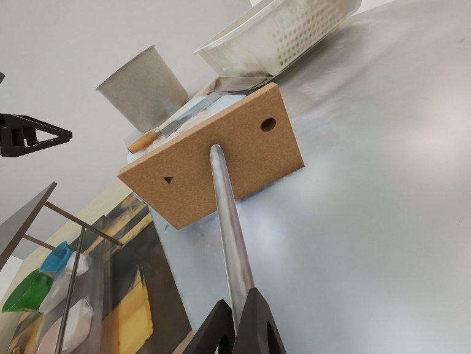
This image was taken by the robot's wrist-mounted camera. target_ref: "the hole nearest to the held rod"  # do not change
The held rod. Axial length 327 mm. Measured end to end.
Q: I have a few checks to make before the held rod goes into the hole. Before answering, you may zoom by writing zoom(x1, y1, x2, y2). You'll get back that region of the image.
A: zoom(150, 100, 250, 200)
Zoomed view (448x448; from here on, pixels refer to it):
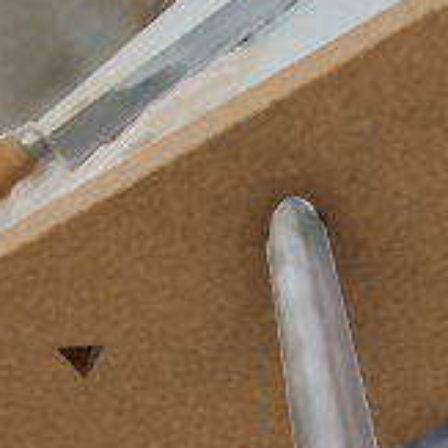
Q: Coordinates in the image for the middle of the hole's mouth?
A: (297, 239)
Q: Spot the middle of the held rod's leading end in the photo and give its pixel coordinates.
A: (290, 205)
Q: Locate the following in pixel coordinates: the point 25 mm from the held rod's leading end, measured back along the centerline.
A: (303, 272)
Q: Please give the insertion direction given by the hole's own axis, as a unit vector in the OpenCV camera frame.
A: [-0.18, -0.56, 0.81]
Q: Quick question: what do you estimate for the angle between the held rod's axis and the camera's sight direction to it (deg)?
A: 36
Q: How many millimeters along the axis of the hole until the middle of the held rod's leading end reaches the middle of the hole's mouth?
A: 2 mm
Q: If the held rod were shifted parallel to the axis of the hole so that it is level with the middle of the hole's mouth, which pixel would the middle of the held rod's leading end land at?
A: (289, 201)
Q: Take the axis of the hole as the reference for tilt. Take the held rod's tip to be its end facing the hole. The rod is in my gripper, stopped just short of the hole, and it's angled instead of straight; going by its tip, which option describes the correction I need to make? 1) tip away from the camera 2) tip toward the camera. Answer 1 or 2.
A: 1
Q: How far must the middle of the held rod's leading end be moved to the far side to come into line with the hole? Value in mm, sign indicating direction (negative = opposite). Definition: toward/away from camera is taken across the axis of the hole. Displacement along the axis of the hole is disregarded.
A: +10
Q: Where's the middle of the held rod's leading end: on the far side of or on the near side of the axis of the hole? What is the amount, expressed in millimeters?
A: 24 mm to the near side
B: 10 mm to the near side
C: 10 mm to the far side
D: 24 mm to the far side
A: B
